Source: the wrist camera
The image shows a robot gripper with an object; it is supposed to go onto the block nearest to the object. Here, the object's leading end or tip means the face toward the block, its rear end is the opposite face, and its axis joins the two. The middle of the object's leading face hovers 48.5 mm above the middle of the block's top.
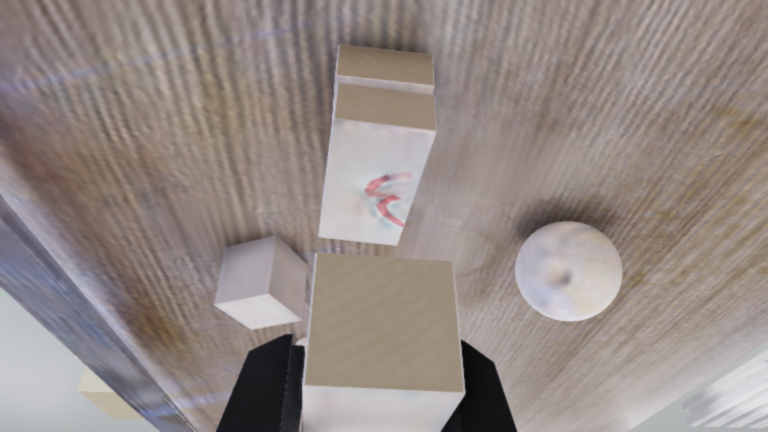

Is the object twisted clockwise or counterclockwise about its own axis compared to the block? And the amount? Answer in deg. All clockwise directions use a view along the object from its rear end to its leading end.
counterclockwise, 2°
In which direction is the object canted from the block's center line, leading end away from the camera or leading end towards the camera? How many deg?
away, 2°
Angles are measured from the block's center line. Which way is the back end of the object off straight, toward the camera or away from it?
Toward the camera, by 2°.
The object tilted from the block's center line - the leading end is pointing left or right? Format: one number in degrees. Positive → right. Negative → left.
-1
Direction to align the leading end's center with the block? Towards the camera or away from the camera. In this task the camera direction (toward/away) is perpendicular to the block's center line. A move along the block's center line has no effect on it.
away
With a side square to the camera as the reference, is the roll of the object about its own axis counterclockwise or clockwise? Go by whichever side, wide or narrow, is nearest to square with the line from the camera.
clockwise
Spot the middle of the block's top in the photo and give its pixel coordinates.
x=368, y=192
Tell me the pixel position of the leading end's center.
x=370, y=321
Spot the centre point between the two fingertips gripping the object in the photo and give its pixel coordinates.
x=370, y=352
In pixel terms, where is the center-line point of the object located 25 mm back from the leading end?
x=368, y=421
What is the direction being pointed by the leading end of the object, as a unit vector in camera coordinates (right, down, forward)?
[0.00, -0.79, 0.61]
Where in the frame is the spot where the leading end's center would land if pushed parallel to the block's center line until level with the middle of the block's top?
x=376, y=175
